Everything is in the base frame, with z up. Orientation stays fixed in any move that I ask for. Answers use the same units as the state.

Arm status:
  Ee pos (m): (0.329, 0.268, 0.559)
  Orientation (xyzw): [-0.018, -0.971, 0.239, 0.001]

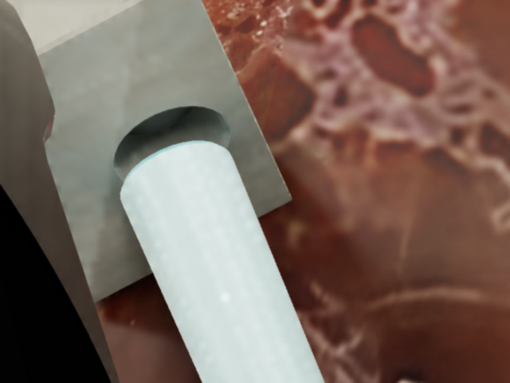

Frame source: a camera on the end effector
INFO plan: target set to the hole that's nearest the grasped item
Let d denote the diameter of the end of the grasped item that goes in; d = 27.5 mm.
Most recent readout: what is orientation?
[-0.018, -0.971, 0.239, 0.001]
